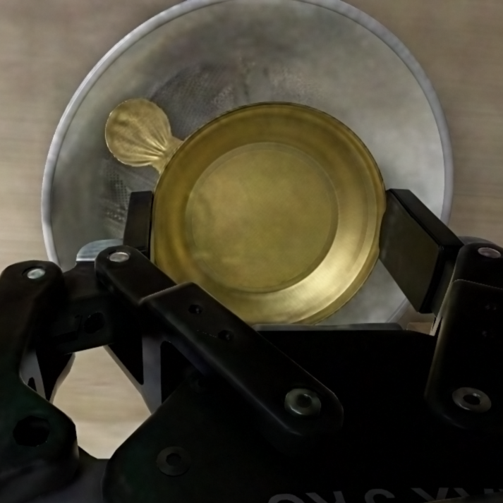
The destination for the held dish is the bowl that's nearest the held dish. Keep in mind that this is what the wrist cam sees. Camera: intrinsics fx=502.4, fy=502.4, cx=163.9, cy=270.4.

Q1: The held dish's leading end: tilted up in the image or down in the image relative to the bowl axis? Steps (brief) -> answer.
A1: Leading end at (261, 220)
10 mm back along its center line: (267, 227)
If it were straight, that would be at (269, 229)
The difference has a component of 2.0 px up in the image
At about 3.08 px/mm, that's 2.0 / 3.08 = 0.6 mm
Its rear end leans asin(0.6 / 10) = 3° that way, so its leading end points down in the image
Answer: down
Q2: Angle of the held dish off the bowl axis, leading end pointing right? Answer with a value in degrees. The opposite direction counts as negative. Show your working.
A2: Leading end at (261, 220)
10 mm back along its center line: (267, 227)
If it were straight, that would be at (269, 229)
The difference has a component of 2.2 px left
At about 3.12 px/mm, that's 2.2 / 3.12 = 0.7 mm
Its rear end leans asin(0.7 / 10) = 4° that way, so its leading end points right
Answer: 4
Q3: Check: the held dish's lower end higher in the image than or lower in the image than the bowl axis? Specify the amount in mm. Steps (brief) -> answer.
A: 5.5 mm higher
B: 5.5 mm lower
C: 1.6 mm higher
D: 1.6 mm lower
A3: Leading end at (261, 220), bowl at (253, 221)
Gap along the axis ≈ 5.7 mm
Pushed straight in, it lands at (256, 216)
Its miss has a component of 4.5 px up in the image
Scale that way ≈ 2.83 px/mm
Offset = 4.5 / 2.83 = 1.6 mm
Answer: C
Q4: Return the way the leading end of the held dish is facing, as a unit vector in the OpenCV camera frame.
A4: [0.00, -0.29, 0.96]
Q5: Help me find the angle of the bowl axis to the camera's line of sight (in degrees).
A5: 21
